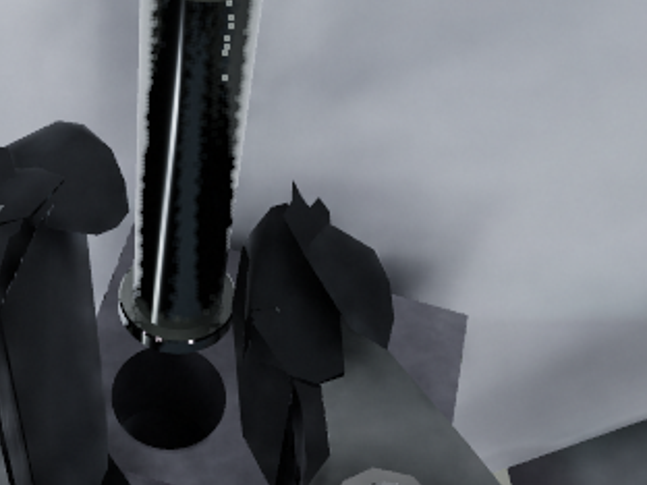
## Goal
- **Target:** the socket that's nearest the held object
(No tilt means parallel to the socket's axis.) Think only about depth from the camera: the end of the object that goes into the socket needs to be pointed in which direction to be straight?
Away from the camera

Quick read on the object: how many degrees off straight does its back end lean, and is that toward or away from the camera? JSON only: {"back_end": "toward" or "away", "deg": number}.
{"back_end": "away", "deg": 7}

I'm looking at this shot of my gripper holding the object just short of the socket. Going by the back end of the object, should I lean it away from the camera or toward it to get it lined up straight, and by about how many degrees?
Toward the camera, 7°

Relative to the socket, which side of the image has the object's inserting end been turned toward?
Right
